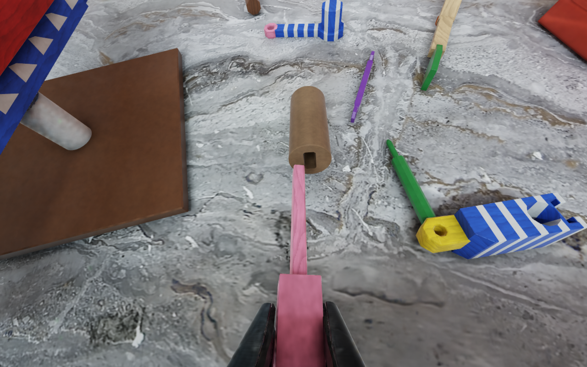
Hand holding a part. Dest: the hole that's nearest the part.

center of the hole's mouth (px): [309, 160]
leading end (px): [298, 169]
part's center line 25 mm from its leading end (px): [298, 207]
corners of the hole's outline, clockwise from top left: [303, 152], [315, 151], [316, 168], [304, 168]
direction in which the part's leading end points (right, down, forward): [0.02, -0.80, 0.59]
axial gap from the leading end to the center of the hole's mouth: 9 mm
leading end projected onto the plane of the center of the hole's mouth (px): [298, 158]
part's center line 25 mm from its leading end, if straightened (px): [298, 207]
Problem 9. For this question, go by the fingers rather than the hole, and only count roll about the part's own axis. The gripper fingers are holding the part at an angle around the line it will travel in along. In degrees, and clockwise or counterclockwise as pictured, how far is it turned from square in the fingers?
7 degrees, clockwise
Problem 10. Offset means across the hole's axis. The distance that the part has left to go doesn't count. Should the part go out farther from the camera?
Yes
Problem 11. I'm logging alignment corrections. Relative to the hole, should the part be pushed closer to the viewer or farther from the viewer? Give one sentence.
It should be pushed farther from the viewer.
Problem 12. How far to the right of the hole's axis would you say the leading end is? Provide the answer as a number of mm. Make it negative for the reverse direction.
-7
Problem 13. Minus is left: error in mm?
-7 mm
